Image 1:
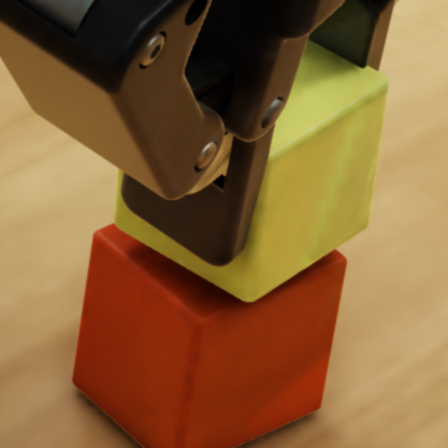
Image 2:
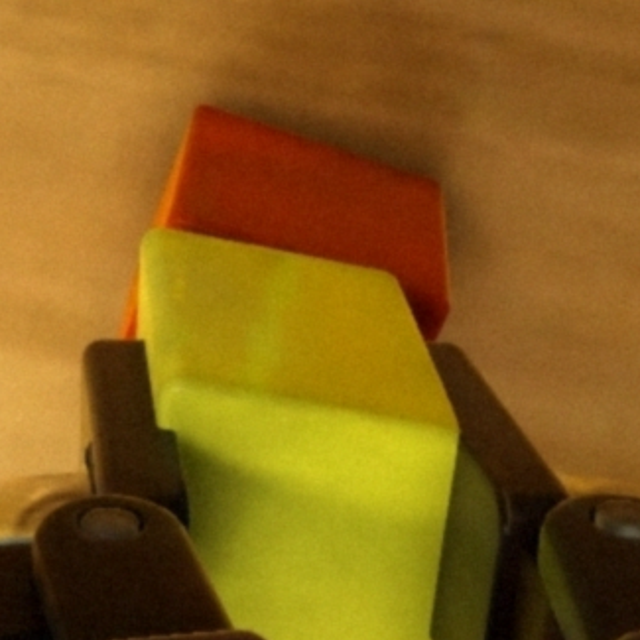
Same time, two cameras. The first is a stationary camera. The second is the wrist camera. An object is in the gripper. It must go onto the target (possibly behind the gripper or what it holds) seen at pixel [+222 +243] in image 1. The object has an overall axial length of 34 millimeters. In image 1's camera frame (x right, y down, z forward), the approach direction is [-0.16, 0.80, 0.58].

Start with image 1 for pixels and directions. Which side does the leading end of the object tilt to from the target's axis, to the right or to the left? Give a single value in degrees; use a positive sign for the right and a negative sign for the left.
3
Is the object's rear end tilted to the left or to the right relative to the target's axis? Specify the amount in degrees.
left, 3°
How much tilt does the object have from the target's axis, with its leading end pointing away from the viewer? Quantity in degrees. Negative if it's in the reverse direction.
10
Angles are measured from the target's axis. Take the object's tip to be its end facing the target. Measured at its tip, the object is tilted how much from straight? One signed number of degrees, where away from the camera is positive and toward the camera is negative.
+10°
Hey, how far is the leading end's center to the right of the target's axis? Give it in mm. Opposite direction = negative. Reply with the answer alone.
3
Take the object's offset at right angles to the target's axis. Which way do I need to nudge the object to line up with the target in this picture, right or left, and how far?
Left, 3 mm
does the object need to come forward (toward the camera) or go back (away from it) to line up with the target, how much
back, 1 mm
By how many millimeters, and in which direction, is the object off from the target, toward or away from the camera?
1 mm toward the camera
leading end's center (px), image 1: (242, 224)
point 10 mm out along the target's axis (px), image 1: (230, 195)
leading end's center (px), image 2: (261, 362)
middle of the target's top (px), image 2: (268, 360)
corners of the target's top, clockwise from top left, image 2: (170, 209), (455, 306), (358, 501), (95, 410)
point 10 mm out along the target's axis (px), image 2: (262, 407)
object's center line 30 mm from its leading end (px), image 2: (299, 516)
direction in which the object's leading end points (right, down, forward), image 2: [0.02, -0.44, 0.90]
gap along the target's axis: 5 mm
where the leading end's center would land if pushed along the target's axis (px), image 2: (263, 339)
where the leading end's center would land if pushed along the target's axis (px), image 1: (237, 249)
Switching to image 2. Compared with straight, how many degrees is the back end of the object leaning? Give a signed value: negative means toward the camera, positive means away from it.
-3°
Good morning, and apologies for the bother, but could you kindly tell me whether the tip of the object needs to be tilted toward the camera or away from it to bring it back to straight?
Toward
